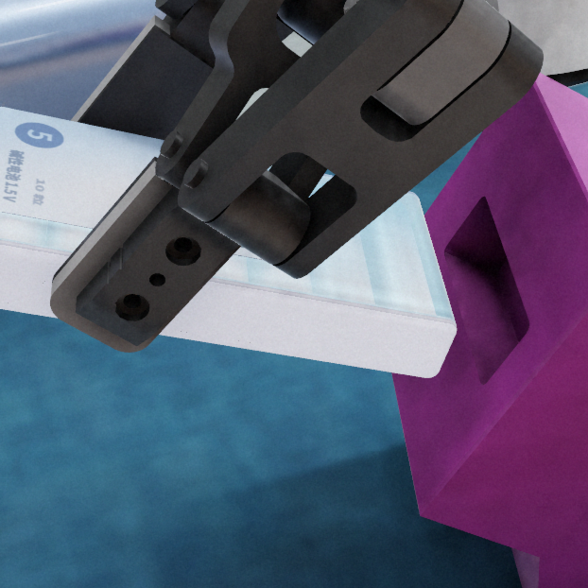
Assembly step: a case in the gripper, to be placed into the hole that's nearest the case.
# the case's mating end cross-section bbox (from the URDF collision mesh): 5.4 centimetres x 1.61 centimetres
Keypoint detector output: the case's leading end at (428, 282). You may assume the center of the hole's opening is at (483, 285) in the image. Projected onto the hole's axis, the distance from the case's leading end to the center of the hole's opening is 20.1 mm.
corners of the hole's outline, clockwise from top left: (484, 193), (531, 327), (482, 388), (443, 250)
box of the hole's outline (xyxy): [443, 193, 531, 388]
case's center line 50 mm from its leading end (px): (218, 240)
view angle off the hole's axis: 63°
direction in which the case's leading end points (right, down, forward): [0.94, 0.16, 0.29]
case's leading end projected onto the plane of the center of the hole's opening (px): (498, 312)
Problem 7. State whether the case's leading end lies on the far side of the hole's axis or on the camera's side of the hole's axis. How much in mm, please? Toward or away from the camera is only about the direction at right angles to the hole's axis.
camera's side, 13 mm
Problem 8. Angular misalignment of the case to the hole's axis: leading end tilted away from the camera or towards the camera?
towards
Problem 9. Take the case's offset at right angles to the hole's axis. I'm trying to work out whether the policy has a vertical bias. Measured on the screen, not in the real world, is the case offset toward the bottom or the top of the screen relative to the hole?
Bottom
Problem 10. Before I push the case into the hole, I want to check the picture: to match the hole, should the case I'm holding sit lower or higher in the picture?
higher
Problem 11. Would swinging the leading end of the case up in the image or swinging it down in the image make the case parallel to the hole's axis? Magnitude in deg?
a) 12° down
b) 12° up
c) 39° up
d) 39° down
a
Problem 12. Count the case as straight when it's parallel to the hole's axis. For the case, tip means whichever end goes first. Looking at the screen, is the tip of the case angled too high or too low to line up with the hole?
Too high
